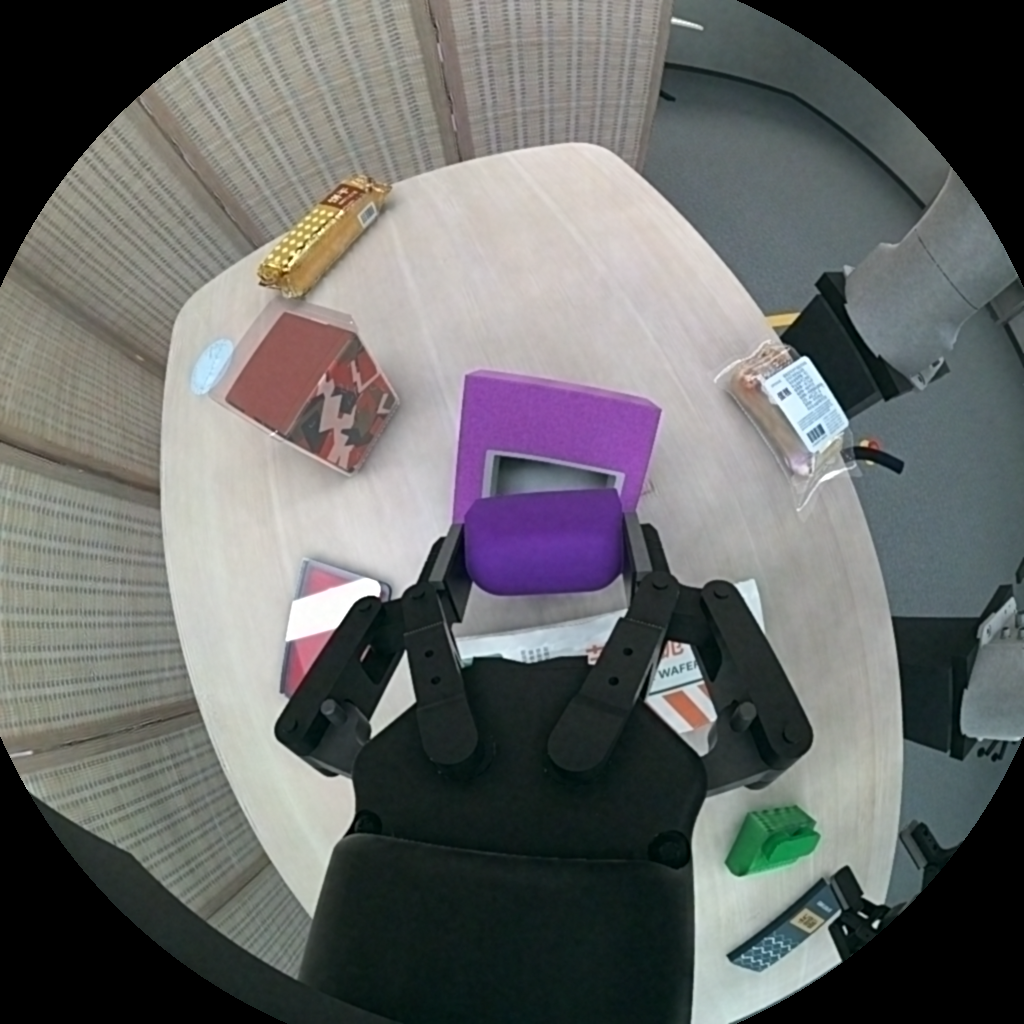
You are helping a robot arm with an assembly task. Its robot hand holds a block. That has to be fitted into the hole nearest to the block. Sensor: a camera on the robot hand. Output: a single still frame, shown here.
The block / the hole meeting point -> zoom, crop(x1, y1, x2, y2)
crop(460, 410, 690, 640)
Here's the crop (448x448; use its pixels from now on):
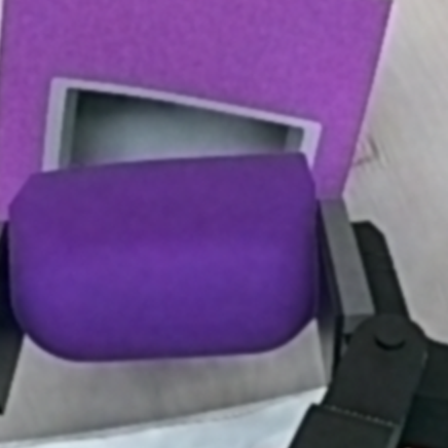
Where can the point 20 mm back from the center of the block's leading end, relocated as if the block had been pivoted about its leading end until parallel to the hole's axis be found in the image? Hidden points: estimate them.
(167, 265)
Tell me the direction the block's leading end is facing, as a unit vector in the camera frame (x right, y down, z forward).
[0.14, -0.38, 0.91]
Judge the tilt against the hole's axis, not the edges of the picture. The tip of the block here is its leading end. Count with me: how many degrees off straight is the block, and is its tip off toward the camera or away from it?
2 degrees, away from the camera.
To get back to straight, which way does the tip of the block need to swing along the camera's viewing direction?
Toward the camera
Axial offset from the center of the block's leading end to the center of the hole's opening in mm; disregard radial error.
36.8 mm
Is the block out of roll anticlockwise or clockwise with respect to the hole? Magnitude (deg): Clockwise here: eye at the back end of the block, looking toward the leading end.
15° anticlockwise
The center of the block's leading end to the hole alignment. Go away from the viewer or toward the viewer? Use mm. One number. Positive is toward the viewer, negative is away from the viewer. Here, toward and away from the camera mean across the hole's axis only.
-0.5
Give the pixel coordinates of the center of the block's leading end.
(171, 221)
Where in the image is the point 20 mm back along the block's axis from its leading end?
(166, 261)
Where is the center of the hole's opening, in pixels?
(176, 162)
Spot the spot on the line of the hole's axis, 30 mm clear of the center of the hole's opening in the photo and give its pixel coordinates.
(171, 210)
